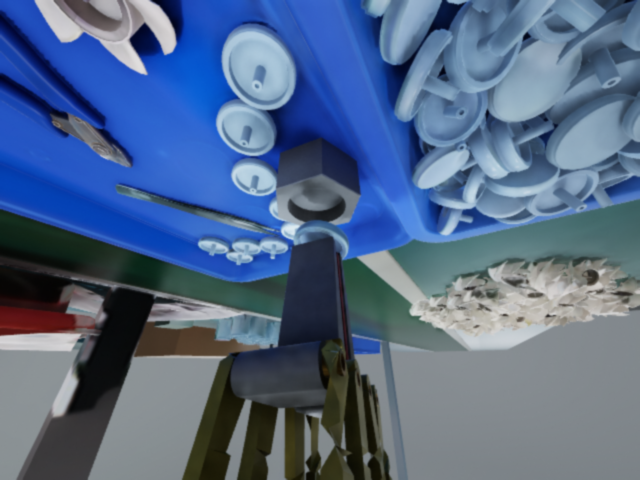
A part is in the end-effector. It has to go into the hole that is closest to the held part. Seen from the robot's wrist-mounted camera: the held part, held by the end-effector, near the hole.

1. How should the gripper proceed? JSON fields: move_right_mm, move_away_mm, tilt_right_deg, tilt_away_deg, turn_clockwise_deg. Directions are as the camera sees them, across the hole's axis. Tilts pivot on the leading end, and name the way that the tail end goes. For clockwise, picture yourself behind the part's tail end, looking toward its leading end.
{"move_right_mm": -3.4, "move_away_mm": 1.5, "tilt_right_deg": 13, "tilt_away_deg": 12, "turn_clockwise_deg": 0}
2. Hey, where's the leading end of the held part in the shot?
x=322, y=239
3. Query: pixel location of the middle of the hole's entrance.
x=316, y=207
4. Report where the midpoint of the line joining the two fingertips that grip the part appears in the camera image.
x=317, y=256
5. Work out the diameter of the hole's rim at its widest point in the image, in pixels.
58 px
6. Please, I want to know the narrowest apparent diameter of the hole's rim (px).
36 px
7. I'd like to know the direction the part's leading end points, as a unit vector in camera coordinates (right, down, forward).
[0.22, -0.74, 0.64]
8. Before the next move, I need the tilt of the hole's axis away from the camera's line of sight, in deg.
53°
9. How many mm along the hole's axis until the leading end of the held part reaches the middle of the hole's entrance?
24.1 mm
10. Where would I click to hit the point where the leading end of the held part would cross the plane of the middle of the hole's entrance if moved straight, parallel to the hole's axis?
x=322, y=206
